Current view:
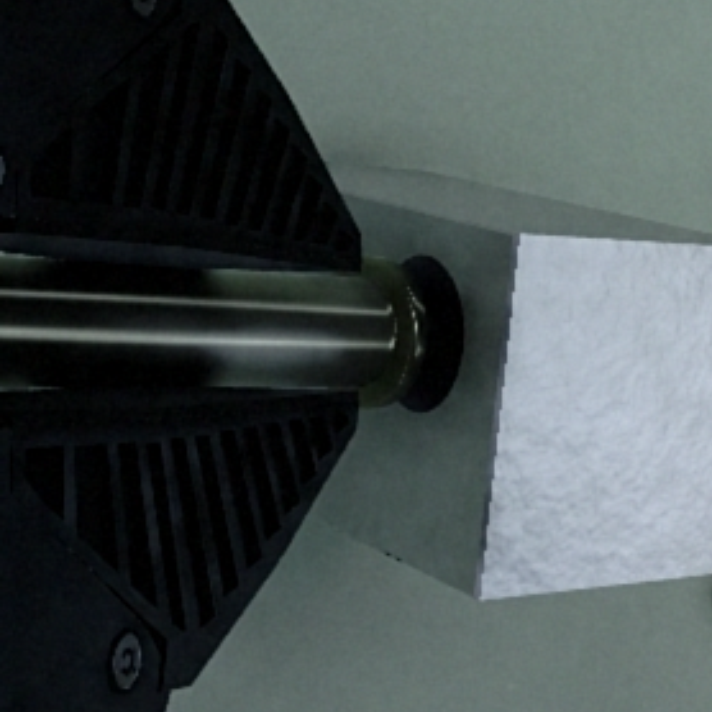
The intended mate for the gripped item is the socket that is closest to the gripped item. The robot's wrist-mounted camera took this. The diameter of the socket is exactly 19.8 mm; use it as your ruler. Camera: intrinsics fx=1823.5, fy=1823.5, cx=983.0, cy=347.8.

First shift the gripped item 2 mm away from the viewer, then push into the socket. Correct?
Not yet. That move goes the wrong way. Tilt the gripped item's rear end 11° away from the viewer, pivoting on its leading end. Shift the gripped item 2 mm toward the viewer. Then slide it straight in.
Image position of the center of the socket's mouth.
(419, 333)
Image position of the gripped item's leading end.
(377, 332)
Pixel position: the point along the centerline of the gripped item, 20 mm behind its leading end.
(238, 328)
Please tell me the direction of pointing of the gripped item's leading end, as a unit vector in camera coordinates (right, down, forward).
[0.51, 0.01, 0.86]
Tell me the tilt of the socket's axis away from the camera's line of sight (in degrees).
59
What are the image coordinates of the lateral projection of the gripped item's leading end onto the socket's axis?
(384, 333)
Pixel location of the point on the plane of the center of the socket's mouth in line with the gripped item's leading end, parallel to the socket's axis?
(412, 333)
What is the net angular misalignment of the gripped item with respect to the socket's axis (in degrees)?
11
